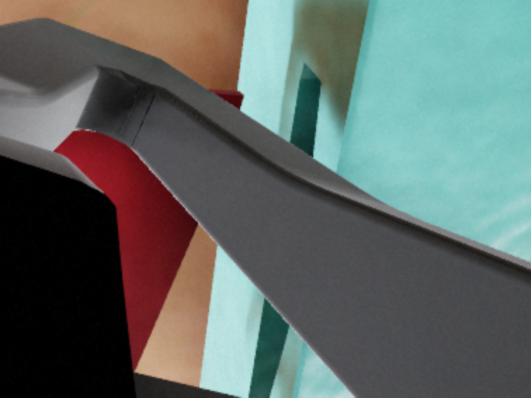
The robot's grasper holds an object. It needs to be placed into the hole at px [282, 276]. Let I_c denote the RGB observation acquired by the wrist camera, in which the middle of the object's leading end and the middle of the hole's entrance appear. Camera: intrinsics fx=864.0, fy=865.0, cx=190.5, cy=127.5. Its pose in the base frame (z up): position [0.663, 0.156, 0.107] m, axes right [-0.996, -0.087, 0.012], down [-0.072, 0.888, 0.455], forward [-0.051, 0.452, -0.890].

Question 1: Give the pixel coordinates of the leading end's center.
(184, 257)
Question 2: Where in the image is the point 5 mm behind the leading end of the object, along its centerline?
(143, 251)
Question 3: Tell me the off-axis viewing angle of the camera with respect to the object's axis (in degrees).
65°
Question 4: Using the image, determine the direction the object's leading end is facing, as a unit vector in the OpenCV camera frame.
[0.89, 0.19, 0.41]
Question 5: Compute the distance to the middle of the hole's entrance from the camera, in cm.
9.5 cm
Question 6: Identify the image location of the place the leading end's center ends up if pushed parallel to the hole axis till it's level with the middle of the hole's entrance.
(262, 252)
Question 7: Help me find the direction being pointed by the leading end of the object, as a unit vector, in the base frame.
[-0.93, 0.27, -0.26]
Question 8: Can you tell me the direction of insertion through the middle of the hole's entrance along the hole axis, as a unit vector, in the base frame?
[-0.98, 0.00, -0.20]
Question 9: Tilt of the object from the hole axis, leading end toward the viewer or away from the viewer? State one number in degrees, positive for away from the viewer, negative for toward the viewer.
13
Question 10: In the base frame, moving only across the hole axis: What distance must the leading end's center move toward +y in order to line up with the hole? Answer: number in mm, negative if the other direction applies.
-2
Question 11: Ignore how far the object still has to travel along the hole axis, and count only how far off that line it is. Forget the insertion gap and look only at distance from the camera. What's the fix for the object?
Move it toward the camera.
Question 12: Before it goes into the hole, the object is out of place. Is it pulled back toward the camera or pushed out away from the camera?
Pushed out
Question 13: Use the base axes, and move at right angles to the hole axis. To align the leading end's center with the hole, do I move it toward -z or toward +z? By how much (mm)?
+z, 7 mm
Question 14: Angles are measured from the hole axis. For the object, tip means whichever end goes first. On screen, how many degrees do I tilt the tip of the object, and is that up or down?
10°, up
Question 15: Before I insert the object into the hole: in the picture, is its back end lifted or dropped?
Lifted
